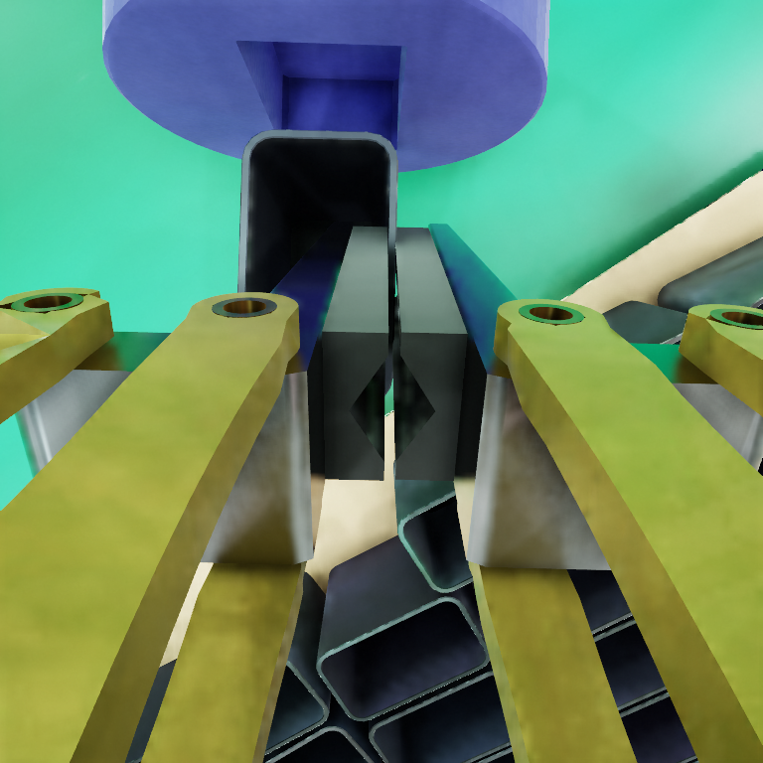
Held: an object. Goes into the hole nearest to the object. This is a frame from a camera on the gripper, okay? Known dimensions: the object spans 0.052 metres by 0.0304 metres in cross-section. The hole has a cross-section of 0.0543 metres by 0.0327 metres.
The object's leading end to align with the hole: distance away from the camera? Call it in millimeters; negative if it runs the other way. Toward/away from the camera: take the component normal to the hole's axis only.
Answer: 0
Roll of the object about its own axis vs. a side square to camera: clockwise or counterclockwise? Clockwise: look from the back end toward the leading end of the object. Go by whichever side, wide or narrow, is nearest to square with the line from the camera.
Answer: Counterclockwise
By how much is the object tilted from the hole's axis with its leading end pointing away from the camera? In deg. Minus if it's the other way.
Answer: 4
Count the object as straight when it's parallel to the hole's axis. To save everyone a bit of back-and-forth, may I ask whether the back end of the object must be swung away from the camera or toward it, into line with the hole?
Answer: Away
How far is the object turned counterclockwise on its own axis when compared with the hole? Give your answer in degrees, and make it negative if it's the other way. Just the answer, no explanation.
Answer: 0
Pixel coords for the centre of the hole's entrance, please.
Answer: [332, 107]
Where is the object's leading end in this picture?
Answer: [331, 181]
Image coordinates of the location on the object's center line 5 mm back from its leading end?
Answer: [331, 201]
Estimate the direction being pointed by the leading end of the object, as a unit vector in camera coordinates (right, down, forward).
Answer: [0.02, -1.00, 0.03]
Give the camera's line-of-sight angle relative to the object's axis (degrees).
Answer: 69 deg
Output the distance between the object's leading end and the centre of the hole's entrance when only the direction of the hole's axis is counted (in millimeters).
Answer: 17 mm
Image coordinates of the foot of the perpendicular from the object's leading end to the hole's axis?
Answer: [330, 180]
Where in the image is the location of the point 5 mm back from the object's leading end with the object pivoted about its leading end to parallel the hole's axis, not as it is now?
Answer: [331, 202]
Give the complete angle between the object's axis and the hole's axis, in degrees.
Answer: 4 deg
